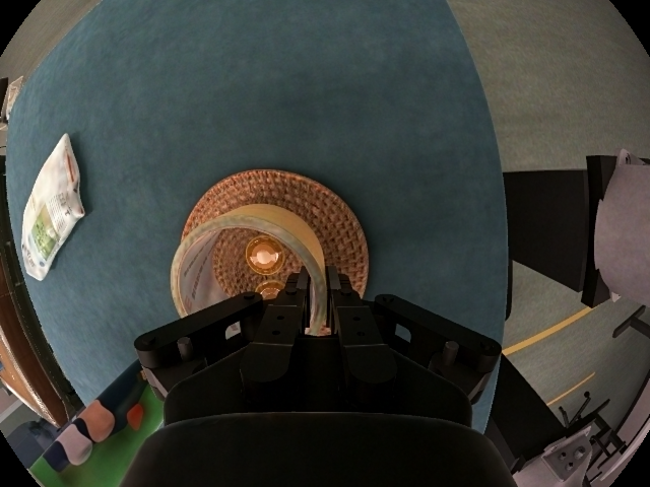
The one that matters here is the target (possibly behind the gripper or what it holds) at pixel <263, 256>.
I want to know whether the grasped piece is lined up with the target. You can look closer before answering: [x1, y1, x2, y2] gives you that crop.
[180, 180, 350, 350]
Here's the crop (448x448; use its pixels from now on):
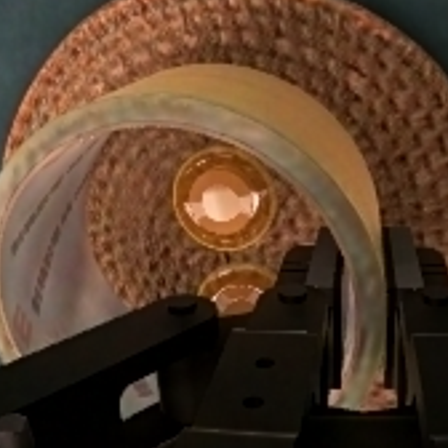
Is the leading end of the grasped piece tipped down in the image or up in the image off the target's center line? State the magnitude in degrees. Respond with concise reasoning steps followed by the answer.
Leading end at [216, 227]
30 mm back along its center line: [190, 270]
If it were straight, that would be at [180, 264]
The difference has a component of 6.1 px down in the image
At about 4.05 px/mm, that's 6.1 / 4.05 = 1.5 mm
Its back end leans asin(1.5 / 30) = 3° that way, so its leading end points up in the image
Final answer: up, 3 deg
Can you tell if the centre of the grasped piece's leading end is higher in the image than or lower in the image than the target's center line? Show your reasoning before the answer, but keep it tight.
Leading end at [216, 227], target at [220, 202]
Gap along the axis ≈ 5.0 mm
Pushed straight on, it lands at [221, 222]
Its miss has a component of 19.6 px down in the image
Scale that way ≈ 3.46 px/mm
Offset = 19.6 / 3.46 = 5.7 mm
Final answer: lower
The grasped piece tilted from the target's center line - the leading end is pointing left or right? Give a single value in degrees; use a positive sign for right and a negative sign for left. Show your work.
Leading end at [216, 227]
30 mm back along its center line: [190, 270]
If it were straight, that would be at [180, 264]
The difference has a component of 9.2 px right
At about 4.03 px/mm, that's 9.2 / 4.03 = 2.3 mm
Its back end leans asin(2.3 / 30) = 4° that way, so its leading end points left
Final answer: -4
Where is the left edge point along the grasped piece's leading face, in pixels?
[67, 226]
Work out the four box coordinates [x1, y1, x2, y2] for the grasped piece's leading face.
[66, 63, 378, 367]
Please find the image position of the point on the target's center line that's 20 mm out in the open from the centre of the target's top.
[198, 222]
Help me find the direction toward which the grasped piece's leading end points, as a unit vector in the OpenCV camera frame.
[-0.03, -0.26, 0.97]
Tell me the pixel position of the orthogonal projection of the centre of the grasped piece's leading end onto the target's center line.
[215, 207]
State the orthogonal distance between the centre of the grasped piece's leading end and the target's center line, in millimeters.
5.7 mm
